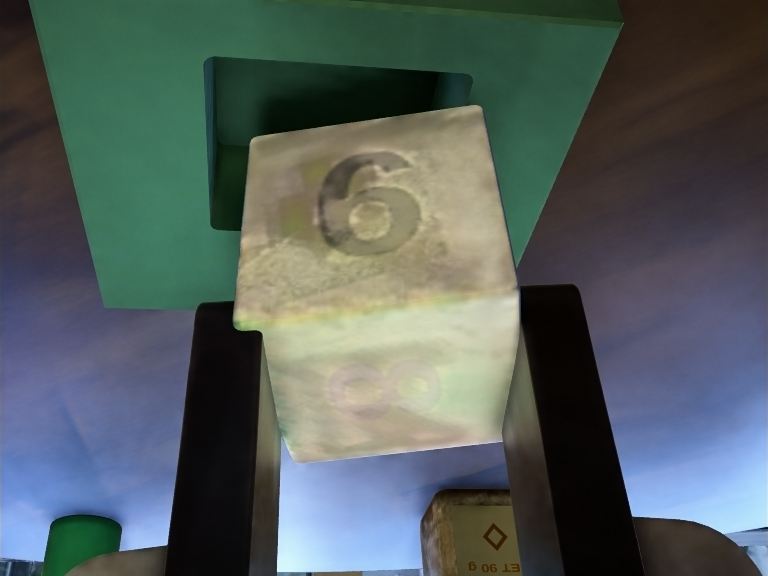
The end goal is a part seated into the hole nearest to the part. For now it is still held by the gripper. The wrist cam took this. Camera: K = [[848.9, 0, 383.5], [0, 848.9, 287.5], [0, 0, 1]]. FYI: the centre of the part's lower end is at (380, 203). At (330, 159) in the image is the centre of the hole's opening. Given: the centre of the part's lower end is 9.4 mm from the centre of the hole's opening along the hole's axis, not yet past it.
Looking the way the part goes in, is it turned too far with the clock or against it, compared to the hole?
Against it
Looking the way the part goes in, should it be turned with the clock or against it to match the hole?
With it
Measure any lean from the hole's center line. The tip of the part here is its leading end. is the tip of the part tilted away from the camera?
yes
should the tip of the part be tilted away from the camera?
no
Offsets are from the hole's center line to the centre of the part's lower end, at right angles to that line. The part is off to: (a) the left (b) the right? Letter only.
b
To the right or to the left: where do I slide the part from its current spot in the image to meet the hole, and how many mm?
To the left, 6.9 mm
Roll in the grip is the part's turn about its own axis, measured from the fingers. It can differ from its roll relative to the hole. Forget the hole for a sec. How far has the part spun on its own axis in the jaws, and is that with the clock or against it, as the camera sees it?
8 degrees against the clock
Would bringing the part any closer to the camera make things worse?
Yes
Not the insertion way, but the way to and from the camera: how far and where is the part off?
1.0 mm too close to the camera
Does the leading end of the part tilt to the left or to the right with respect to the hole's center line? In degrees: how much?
1° right
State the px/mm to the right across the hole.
6.9
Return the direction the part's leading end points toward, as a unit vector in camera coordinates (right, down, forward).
[-0.04, -0.75, 0.66]
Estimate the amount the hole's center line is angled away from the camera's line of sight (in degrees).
47
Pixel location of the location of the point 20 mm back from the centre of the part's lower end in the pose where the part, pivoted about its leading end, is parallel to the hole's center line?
(388, 325)
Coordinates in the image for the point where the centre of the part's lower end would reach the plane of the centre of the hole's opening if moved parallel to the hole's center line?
(377, 153)
